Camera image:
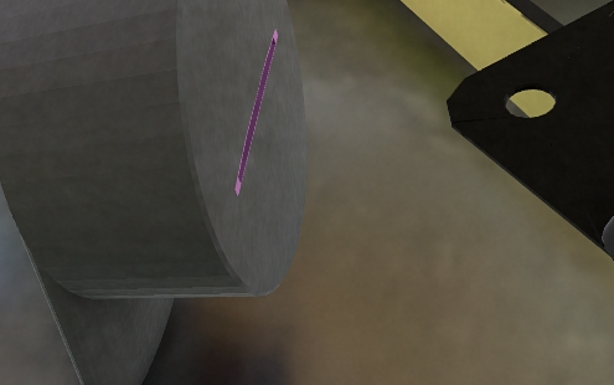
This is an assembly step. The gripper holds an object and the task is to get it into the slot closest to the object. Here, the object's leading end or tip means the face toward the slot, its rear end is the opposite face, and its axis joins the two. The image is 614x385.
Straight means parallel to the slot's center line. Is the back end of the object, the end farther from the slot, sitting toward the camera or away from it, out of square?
Toward the camera

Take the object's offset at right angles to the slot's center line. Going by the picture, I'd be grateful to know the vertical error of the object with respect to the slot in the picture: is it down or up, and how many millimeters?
Down, 4 mm

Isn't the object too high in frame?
No

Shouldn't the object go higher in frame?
Yes

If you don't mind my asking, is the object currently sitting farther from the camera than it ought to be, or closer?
closer

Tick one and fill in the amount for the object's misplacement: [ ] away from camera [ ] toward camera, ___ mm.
Toward camera, 3 mm

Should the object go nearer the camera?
No

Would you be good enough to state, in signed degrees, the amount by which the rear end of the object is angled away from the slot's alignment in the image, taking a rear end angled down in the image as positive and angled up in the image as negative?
+8°

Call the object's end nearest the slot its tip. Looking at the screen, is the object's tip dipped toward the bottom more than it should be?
No

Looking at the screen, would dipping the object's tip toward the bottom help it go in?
Yes
